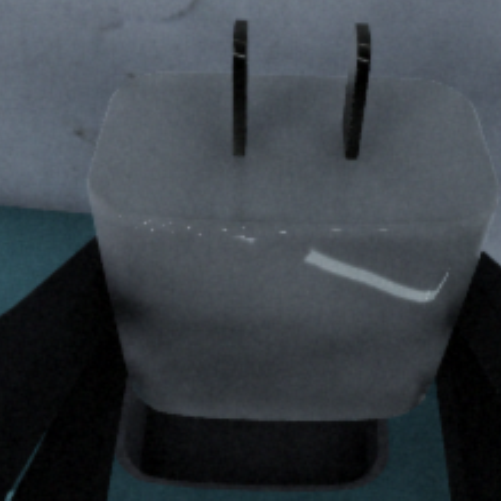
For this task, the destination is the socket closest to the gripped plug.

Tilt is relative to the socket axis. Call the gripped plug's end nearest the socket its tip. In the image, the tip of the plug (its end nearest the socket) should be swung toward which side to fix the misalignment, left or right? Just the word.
right
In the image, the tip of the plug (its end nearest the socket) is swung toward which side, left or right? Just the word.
left
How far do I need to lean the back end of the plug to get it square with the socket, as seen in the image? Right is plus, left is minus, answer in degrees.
-2°
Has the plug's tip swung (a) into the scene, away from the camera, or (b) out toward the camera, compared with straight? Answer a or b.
b
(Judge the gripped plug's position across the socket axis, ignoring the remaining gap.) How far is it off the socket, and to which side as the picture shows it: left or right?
5.4 mm to the right
